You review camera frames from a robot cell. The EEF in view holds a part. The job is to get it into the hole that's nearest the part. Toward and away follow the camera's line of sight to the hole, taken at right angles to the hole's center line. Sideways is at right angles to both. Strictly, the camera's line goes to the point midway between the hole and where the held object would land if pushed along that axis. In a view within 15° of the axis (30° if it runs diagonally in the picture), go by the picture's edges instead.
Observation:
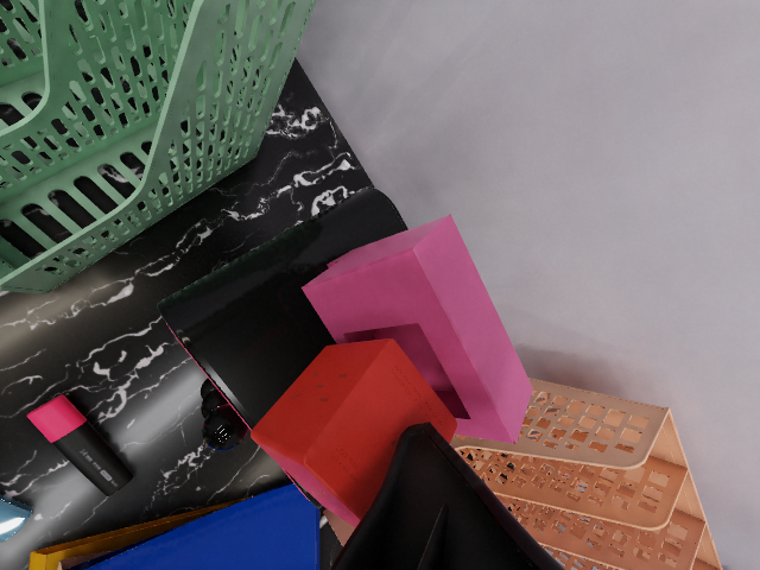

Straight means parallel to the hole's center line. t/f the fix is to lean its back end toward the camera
true
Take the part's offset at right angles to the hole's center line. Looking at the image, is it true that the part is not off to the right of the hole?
Yes
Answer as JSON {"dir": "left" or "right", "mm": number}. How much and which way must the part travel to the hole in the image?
{"dir": "right", "mm": 3.9}
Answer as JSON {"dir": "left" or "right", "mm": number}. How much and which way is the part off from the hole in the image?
{"dir": "left", "mm": 3.9}
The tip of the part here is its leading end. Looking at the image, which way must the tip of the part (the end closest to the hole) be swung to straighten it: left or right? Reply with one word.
right
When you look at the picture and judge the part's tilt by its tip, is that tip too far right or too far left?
The tip is too far left.
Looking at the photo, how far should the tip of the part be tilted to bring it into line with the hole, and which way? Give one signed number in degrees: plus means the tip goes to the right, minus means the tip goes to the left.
3.2°
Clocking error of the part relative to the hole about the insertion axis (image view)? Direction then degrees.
CCW 3.0 deg
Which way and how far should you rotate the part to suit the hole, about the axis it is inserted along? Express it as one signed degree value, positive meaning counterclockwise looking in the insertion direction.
-3.0°
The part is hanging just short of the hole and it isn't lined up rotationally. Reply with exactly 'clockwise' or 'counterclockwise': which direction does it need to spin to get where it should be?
clockwise
